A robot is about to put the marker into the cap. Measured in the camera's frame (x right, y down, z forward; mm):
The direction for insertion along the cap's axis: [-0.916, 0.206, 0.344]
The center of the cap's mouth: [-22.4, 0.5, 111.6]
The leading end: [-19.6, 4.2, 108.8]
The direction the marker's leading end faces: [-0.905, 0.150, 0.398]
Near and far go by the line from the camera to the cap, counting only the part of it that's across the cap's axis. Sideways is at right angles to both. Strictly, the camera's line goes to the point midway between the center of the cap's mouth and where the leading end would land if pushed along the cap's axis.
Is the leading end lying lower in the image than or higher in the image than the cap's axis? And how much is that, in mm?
Lower, 4.2 mm
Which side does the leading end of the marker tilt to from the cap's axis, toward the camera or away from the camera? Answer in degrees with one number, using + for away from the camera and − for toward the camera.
3
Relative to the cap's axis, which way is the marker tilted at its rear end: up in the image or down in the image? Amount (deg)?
Down, 3 degrees
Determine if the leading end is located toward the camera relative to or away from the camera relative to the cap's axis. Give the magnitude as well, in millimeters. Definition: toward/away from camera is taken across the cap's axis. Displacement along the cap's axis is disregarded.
Toward, 2.1 mm
